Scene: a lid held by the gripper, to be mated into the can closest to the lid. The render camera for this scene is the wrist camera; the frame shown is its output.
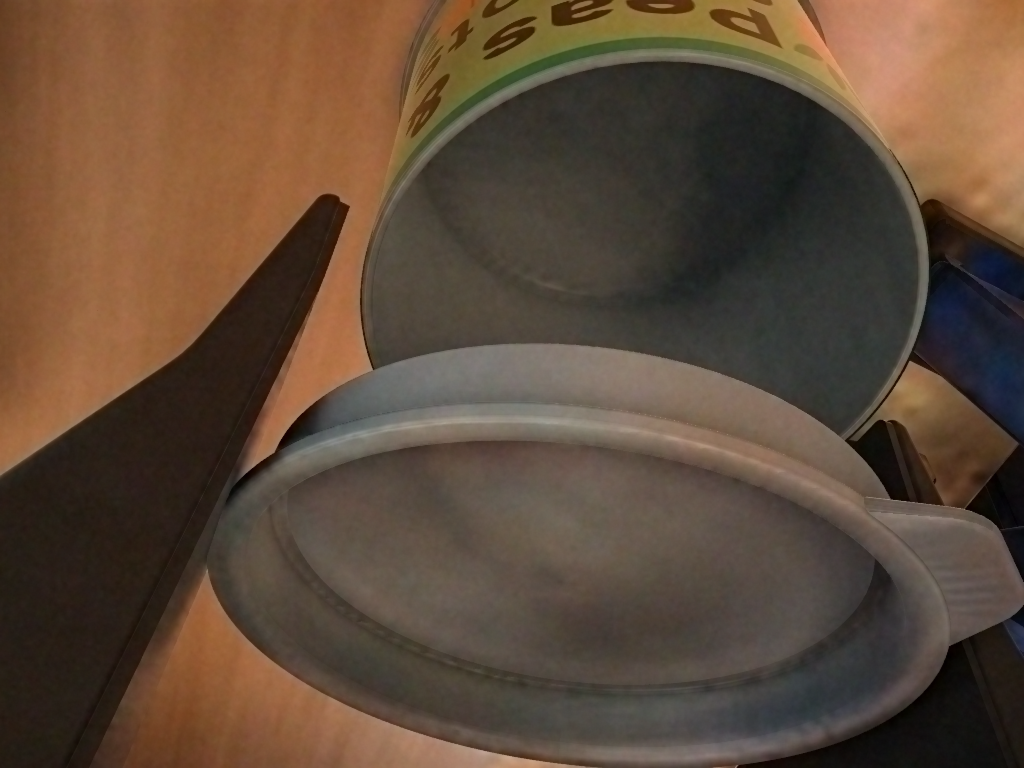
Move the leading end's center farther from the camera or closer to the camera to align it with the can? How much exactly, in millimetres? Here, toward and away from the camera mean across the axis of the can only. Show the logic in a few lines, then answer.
Leading end at [572, 547], can at [640, 326]
Gap along the axis ≈ 27.0 mm
Pushed straight in, it lands at [566, 375]
Its miss has a component of 43.0 px farther from the camera
Scale that way ≈ 6.95 px/mm
Offset = 43.0 / 6.95 = 6.2 mm
Answer: closer, 6.2 mm
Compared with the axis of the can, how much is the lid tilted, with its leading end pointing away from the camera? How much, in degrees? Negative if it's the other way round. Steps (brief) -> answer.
Leading end at [572, 547]
10 mm back along its center line: [562, 643]
If it were straight, that would be at [575, 631]
The difference has a component of 13.8 px farther from the camera
At about 7.04 px/mm, that's 13.8 / 7.04 = 2.0 mm
Its tail end leans asin(2.0 / 10) = 12° that way, so its leading end points closer to the camera
Answer: -12
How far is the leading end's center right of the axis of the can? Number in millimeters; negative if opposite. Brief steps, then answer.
Leading end at [572, 547], can at [640, 326]
Gap along the axis ≈ 27.0 mm
Pushed straight in, it lands at [566, 375]
Its miss has a component of 78.0 px left
Scale that way ≈ 8.7 px/mm
Offset = 78.0 / 8.7 = 9.0 mm
Answer: -9.0
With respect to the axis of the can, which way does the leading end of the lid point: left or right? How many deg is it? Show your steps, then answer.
Leading end at [572, 547]
10 mm back along its center line: [562, 643]
If it were straight, that would be at [575, 631]
The difference has a component of 15.2 px left
At about 11.14 px/mm, that's 15.2 / 11.14 = 1.4 mm
Its tail end leans asin(1.4 / 10) = 8° that way, so its leading end points right
Answer: right, 8 deg
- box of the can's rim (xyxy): [371, 61, 917, 515]
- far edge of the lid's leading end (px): [599, 677]
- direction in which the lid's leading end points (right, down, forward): [0.13, -0.77, 0.63]
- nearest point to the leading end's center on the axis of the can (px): [663, 494]
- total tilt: 14 deg
